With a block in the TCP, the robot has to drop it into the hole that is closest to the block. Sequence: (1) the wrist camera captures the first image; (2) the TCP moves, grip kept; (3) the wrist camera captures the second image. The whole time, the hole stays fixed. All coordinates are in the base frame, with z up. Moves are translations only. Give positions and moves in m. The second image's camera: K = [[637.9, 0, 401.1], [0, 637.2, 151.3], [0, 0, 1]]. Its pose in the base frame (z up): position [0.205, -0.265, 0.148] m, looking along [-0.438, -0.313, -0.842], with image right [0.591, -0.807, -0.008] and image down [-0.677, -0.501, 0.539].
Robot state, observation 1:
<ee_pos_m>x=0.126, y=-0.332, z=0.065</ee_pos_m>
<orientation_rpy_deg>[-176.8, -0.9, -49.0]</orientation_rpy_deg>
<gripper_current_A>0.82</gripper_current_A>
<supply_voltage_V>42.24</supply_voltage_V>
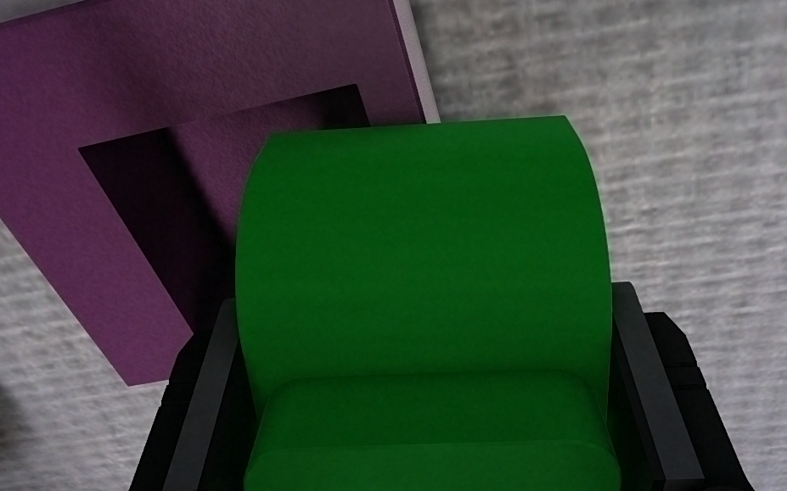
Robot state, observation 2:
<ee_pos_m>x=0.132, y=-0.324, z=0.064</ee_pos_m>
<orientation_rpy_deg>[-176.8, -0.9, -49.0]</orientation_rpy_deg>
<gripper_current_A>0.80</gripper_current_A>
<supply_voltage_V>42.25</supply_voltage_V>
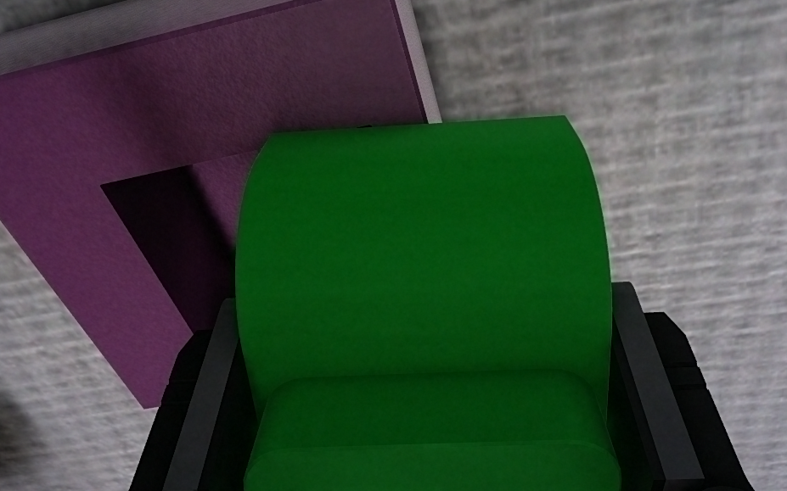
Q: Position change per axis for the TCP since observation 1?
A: x=0.006, y=0.008, z=-0.001
